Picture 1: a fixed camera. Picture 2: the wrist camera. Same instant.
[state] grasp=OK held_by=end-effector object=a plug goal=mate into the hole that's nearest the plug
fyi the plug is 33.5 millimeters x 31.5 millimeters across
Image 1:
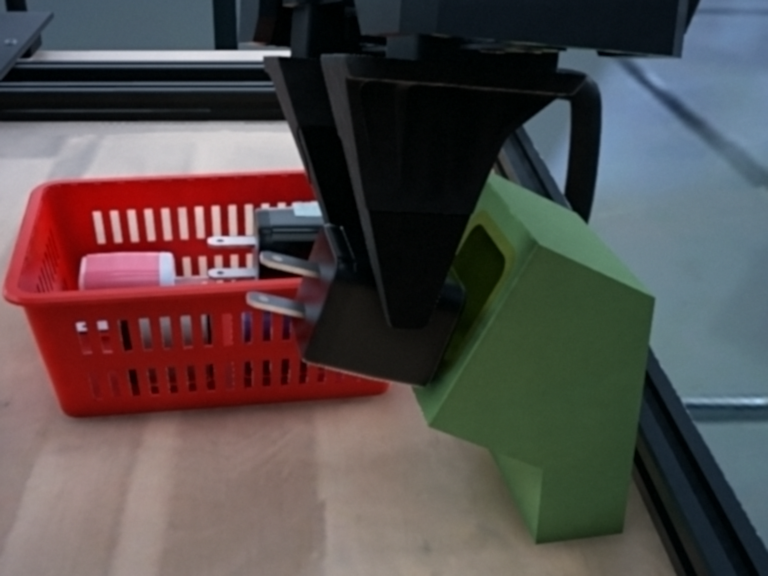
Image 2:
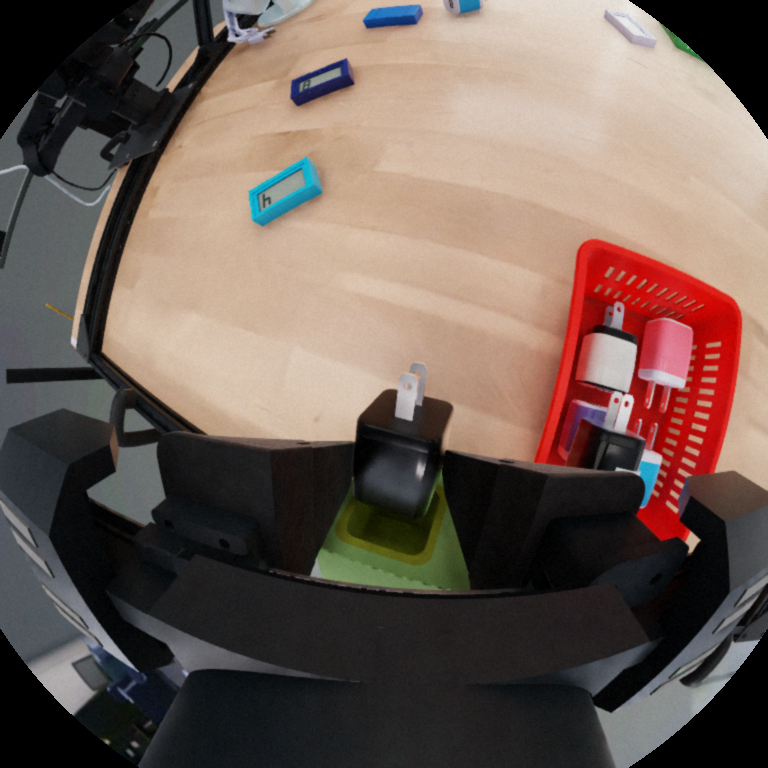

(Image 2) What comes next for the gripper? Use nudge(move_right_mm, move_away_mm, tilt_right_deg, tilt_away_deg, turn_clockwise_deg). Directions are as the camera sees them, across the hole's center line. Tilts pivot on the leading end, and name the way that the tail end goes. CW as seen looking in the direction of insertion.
nudge(0.0, -10.7, -2, -9, -1)
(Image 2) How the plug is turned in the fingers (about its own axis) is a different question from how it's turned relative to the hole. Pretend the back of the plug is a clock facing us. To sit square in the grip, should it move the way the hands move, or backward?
It should move backward, 16°.
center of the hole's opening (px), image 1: (462, 290)
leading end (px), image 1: (439, 320)
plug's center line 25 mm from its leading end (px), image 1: (359, 302)
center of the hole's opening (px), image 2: (395, 512)
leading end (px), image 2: (397, 489)
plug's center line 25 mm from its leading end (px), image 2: (404, 442)
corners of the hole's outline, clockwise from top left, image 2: (373, 473), (442, 492), (421, 558), (341, 532)
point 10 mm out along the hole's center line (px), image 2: (396, 498)
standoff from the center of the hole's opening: 2.5 mm
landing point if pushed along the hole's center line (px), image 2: (397, 492)
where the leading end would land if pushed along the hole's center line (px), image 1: (447, 323)
